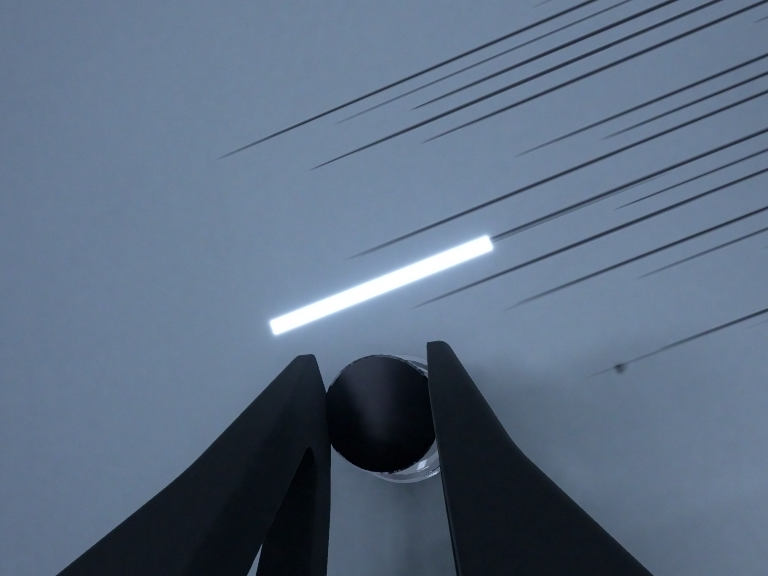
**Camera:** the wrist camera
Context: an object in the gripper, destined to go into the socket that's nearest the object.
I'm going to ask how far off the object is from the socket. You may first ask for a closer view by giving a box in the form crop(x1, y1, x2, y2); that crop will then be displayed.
crop(260, 260, 500, 500)
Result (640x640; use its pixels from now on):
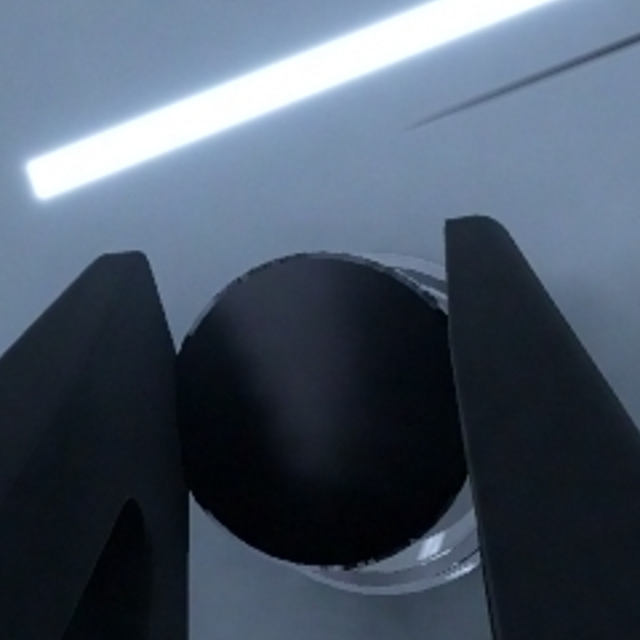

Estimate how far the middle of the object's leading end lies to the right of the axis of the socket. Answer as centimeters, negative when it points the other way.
0.0

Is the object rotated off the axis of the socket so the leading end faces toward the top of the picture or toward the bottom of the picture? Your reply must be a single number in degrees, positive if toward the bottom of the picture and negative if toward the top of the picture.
0

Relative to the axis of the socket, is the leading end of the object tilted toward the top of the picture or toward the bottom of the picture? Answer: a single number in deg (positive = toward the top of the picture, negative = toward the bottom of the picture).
0

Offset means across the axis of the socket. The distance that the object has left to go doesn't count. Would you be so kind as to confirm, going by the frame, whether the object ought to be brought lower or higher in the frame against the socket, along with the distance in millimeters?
Lower, 6 mm
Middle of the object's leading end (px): x=327, y=404
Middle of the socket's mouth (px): x=372, y=431
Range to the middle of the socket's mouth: 12.5 cm
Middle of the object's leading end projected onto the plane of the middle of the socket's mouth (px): x=367, y=362
